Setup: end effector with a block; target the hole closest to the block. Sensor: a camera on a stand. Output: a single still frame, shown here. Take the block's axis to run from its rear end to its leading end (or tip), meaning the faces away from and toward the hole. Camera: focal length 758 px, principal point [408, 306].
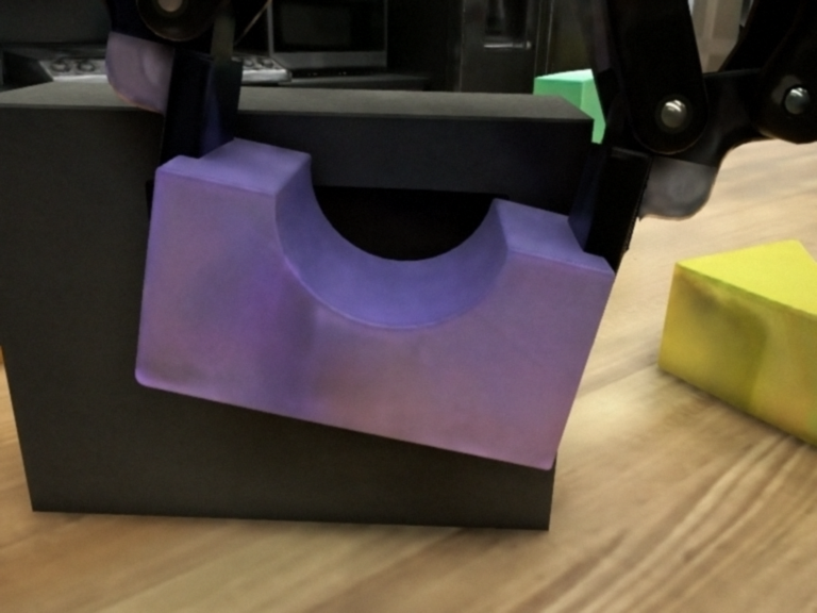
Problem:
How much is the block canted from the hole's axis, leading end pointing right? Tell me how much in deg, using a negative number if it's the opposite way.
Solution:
1

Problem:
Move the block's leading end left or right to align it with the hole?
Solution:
Left

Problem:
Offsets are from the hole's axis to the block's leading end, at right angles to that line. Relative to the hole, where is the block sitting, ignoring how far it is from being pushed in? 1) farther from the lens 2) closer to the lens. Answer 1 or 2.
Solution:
2

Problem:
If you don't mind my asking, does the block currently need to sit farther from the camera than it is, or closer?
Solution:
farther

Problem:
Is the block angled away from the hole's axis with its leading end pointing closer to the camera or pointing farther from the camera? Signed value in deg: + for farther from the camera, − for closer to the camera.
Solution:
1

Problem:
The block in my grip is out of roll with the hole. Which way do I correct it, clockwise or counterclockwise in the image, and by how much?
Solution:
Counterclockwise, by 11°.

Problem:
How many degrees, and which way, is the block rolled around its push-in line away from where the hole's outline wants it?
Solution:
11° clockwise.

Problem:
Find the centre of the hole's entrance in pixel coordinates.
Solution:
[327, 276]

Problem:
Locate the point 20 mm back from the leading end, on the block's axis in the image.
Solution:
[370, 295]

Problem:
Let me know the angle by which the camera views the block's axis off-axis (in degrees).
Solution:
18

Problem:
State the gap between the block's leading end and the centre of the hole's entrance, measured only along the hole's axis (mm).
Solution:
2.0

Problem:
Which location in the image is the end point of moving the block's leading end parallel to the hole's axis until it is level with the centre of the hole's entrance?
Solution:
[379, 260]
